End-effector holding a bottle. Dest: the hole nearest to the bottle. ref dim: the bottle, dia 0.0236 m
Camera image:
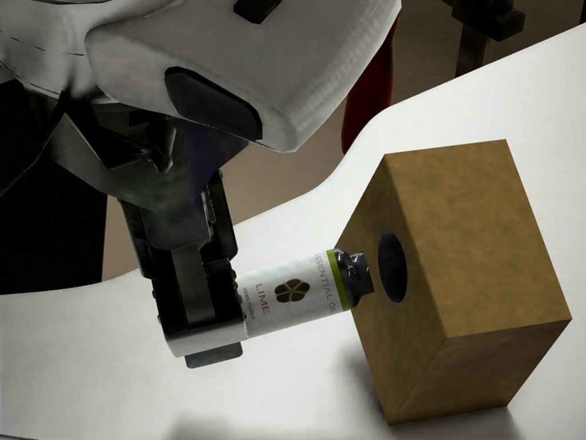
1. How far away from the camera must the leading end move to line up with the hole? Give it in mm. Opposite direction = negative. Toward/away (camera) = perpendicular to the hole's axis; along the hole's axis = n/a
-0.5
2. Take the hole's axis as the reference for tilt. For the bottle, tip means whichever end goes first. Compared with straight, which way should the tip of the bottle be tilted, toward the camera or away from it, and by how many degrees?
Away from the camera, 20.5°
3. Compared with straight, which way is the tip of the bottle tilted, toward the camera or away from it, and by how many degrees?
Toward the camera, 20.5°
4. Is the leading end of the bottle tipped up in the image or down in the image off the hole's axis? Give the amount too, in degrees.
7.8° up
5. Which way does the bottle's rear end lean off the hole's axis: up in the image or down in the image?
Down
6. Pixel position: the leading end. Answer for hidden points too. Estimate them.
(368, 271)
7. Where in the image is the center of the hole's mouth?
(392, 267)
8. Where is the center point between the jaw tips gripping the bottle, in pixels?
(207, 325)
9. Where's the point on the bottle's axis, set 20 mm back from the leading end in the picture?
(317, 286)
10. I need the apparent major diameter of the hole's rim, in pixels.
72
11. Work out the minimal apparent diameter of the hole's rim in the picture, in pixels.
28
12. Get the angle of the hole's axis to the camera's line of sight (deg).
67.4
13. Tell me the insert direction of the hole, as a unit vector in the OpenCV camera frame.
[0.93, -0.12, 0.35]
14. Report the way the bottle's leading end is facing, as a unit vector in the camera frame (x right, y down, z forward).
[0.96, -0.27, 0.00]
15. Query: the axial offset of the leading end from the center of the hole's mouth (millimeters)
9.5
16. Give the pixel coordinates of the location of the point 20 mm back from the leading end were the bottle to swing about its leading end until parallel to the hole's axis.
(319, 278)
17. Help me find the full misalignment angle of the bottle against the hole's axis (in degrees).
21.9
